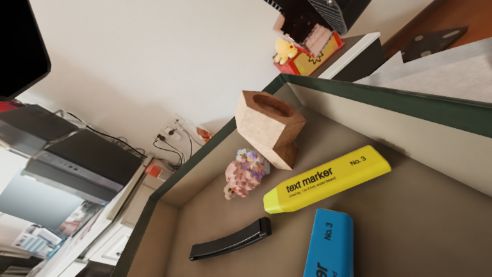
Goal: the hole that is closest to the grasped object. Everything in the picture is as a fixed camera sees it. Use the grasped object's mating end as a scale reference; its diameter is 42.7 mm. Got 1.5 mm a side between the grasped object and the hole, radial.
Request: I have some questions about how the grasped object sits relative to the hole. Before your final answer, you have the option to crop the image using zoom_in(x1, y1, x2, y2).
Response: zoom_in(210, 0, 360, 150)
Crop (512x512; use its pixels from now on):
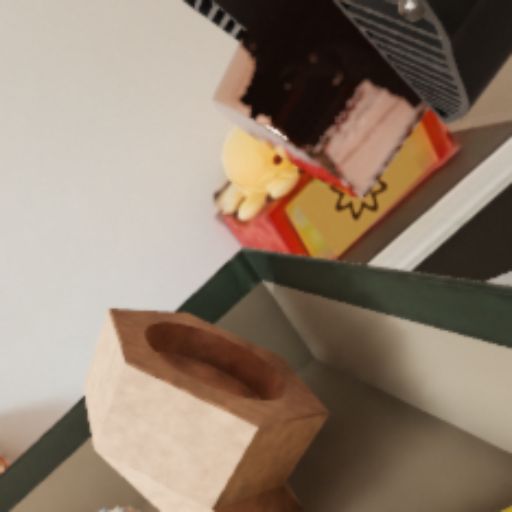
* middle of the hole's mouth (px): (216, 358)
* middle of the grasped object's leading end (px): (286, 152)
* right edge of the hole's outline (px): (287, 389)
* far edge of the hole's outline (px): (224, 337)
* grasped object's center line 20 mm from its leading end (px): (344, 55)
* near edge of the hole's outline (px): (205, 384)
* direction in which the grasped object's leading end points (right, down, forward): [-0.46, 0.72, 0.52]
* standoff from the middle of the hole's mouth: 53.2 mm
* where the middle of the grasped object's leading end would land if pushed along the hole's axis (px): (196, 354)
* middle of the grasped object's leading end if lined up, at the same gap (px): (308, 162)
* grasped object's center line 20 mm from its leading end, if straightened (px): (333, 48)
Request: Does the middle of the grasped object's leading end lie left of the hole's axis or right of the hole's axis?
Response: left
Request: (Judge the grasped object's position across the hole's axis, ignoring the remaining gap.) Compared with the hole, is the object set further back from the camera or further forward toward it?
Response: Further forward
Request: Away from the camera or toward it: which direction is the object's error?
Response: Toward the camera.
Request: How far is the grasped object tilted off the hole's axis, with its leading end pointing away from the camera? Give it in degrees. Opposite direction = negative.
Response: -3
